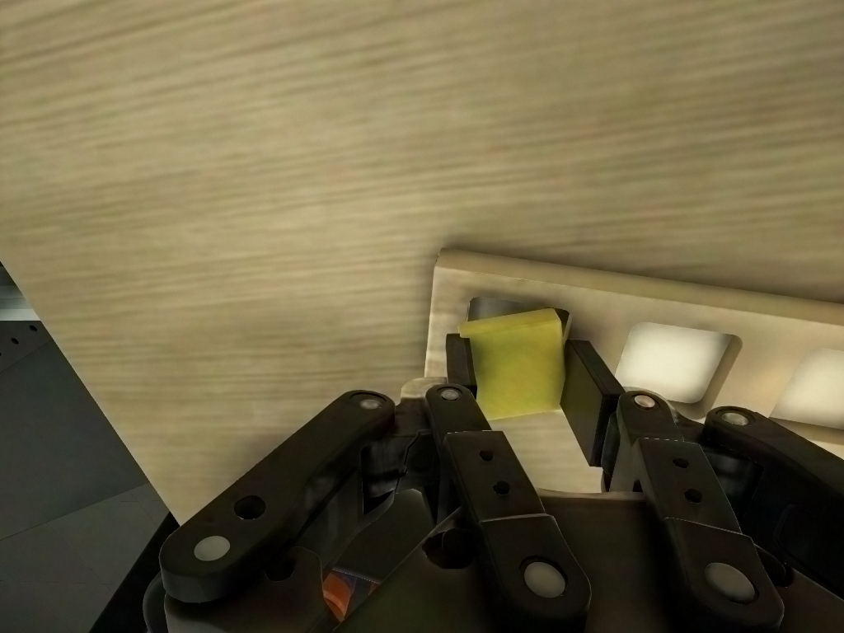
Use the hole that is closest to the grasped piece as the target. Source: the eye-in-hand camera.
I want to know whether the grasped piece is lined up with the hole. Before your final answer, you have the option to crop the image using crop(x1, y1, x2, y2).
crop(430, 230, 630, 430)
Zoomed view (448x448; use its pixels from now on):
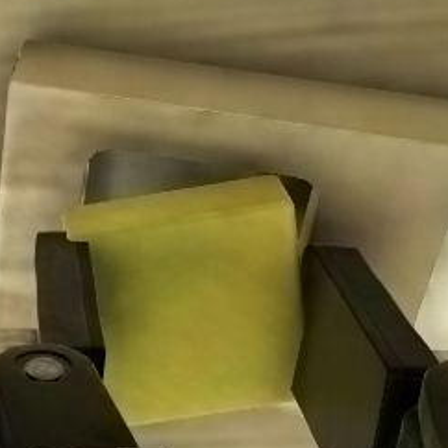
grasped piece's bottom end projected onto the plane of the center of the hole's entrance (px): [184, 254]
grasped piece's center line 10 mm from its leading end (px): [192, 319]
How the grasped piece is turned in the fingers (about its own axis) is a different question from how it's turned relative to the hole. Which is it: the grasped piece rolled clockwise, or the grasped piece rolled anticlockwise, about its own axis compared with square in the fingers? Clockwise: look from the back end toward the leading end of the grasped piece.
anticlockwise
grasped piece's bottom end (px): [181, 286]
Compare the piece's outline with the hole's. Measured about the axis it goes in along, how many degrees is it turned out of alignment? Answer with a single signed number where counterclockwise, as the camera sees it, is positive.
+15 degrees
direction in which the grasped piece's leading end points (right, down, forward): [0.00, -0.38, 0.92]
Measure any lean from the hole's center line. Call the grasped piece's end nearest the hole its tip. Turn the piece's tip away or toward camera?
toward
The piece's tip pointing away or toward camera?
away
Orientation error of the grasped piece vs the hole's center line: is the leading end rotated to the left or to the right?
left
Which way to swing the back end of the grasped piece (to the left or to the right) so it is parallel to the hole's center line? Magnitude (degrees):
11° left
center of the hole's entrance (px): [185, 263]
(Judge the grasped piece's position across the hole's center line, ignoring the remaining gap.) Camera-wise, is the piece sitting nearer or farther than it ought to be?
nearer
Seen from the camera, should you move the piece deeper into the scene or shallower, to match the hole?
Deeper
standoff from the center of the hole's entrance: 8 mm
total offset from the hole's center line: 2 mm
